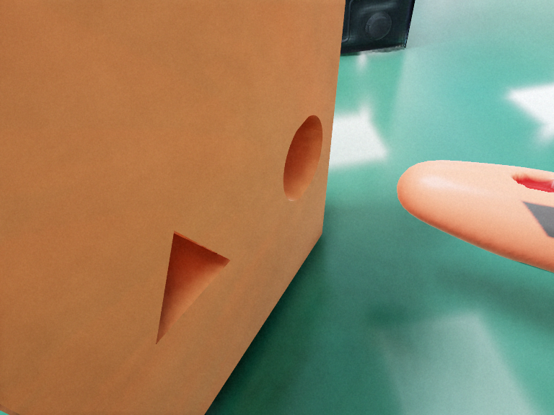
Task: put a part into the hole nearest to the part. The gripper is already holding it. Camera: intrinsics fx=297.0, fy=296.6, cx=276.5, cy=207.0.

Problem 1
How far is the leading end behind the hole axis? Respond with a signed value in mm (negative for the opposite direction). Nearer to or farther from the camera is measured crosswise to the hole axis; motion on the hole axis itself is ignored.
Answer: 9.6
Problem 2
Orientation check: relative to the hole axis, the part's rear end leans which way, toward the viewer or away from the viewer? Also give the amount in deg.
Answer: 0°
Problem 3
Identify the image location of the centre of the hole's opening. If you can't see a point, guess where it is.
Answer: [304, 159]
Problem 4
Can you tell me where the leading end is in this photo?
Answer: [398, 182]
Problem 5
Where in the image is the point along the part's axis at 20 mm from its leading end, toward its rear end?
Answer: [471, 201]
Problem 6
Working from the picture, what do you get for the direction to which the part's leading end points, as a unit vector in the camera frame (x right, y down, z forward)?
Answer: [-0.86, -0.30, 0.40]
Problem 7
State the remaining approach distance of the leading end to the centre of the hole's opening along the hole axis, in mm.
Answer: 27.8 mm
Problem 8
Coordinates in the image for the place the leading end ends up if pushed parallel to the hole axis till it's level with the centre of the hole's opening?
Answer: [315, 160]
